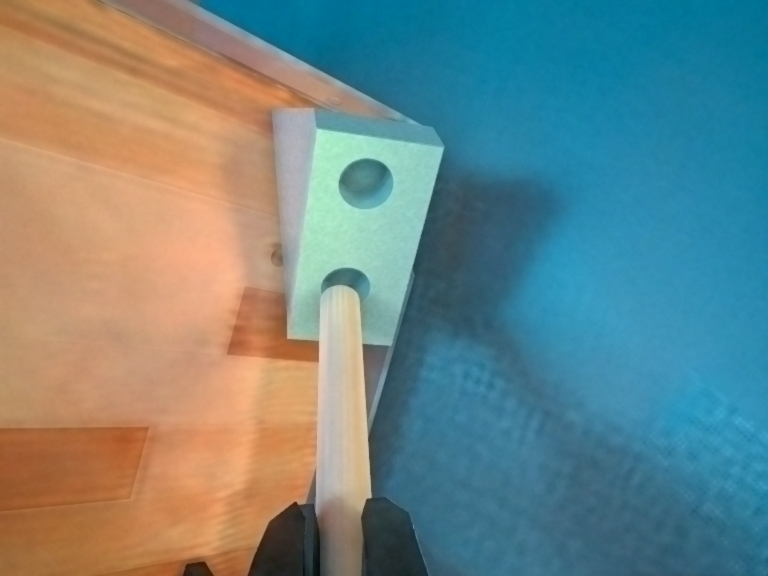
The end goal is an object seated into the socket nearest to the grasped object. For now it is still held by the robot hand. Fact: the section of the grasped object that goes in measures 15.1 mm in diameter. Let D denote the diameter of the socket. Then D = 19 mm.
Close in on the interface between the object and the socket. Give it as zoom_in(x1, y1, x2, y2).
zoom_in(240, 250, 440, 450)
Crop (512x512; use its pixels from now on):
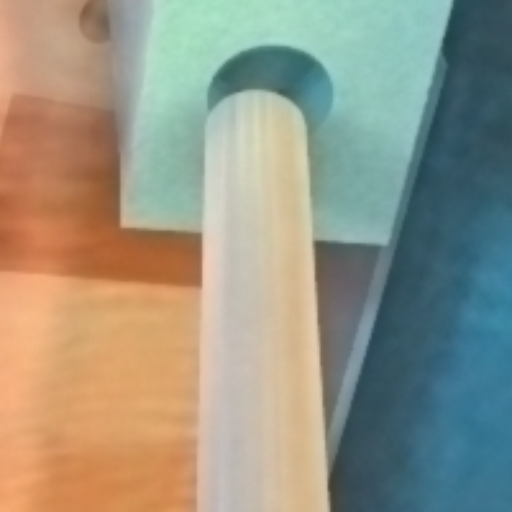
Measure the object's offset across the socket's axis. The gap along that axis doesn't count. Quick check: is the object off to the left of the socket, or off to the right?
It's off to the left.
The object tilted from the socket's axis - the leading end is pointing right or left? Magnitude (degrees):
Right, 5°
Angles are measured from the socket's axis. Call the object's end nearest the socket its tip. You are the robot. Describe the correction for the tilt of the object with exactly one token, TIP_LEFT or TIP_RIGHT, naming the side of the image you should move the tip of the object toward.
TIP_LEFT
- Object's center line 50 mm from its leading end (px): [256, 385]
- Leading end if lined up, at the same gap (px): [271, 105]
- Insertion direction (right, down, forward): [-0.14, -0.56, 0.82]
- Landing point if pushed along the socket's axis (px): [254, 120]
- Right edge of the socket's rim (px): [333, 89]
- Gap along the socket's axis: 1.8 mm
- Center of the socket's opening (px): [270, 98]
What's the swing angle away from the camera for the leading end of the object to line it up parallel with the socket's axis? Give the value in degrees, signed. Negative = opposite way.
4
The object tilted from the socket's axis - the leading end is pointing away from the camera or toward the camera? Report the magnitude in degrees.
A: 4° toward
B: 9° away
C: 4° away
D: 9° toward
A
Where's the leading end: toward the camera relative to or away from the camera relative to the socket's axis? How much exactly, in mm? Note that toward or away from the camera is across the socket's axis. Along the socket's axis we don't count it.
Away, 3.7 mm
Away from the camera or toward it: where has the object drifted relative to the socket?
Away from it
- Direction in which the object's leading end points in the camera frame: [-0.06, -0.62, 0.78]
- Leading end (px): [255, 127]
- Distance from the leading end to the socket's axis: 4.7 mm
